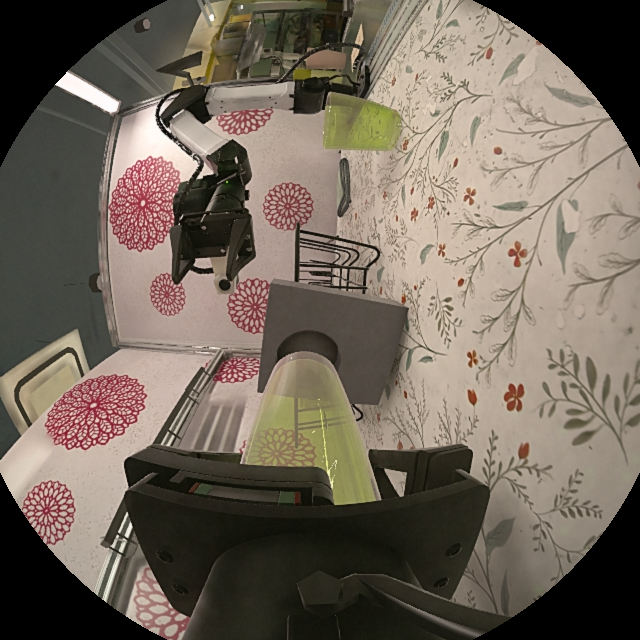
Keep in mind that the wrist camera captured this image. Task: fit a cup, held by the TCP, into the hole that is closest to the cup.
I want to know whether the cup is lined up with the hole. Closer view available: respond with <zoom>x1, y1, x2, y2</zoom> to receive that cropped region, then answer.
<zoom>220, 290, 460, 530</zoom>
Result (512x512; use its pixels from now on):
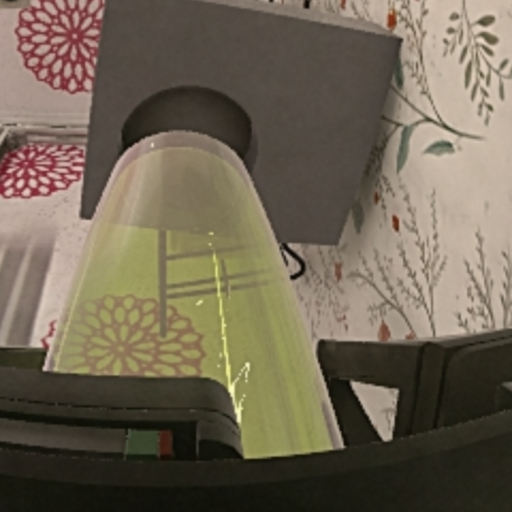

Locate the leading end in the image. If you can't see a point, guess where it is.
(179, 187)

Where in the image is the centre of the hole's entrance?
(188, 151)

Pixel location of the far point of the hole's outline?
(192, 210)

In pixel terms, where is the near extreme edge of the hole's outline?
(183, 85)

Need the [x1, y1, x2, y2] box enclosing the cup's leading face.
[111, 129, 247, 237]

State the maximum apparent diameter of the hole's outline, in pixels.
140

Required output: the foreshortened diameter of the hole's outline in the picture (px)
124

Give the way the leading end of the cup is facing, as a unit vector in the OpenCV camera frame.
[-0.06, -0.40, 0.91]

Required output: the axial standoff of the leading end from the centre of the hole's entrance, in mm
35

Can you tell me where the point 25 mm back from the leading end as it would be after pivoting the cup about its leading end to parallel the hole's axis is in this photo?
(181, 219)

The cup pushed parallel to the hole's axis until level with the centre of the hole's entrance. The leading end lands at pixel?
(177, 152)

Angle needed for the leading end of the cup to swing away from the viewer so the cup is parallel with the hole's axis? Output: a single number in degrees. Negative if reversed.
+7

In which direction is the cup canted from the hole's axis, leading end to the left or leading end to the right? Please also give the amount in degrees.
2° right

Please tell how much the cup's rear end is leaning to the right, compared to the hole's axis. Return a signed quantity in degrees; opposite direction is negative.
-2
